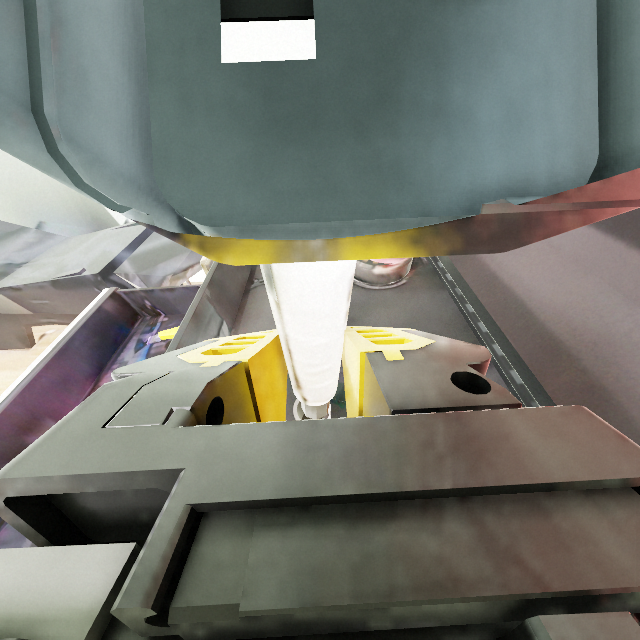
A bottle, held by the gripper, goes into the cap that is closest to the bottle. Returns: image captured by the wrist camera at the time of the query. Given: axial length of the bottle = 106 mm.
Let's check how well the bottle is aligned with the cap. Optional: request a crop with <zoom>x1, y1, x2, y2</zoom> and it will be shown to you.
<zoom>260, 350, 380, 470</zoom>
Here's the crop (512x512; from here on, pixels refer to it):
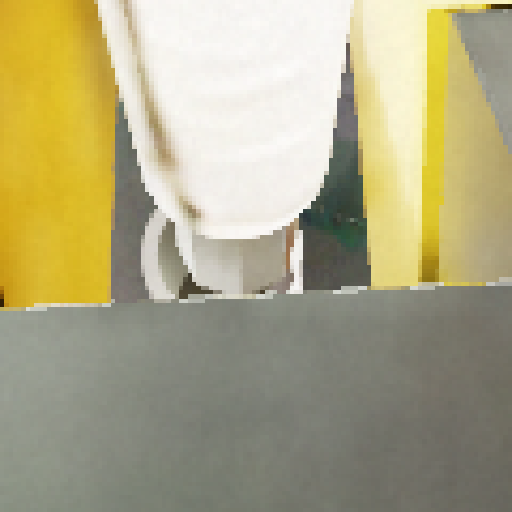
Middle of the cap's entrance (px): (221, 248)
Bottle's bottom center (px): (237, 239)
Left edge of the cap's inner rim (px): (157, 264)
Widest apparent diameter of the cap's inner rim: 132 px
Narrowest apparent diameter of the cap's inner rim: 125 px
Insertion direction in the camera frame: [0.06, 0.67, 0.74]
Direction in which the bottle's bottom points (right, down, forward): [0.01, 0.75, 0.66]
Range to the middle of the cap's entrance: 15.1 cm
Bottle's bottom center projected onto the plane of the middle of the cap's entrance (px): (239, 245)
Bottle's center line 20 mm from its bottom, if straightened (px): (226, 179)
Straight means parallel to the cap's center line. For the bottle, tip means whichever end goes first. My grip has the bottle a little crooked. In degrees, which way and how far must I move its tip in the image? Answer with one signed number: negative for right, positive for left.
-4°
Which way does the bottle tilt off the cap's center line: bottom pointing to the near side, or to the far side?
Near side
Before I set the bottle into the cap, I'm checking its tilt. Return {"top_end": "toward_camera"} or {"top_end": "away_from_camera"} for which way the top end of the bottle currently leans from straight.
{"top_end": "away_from_camera"}
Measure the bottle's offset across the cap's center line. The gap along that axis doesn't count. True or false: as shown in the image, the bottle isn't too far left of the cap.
True
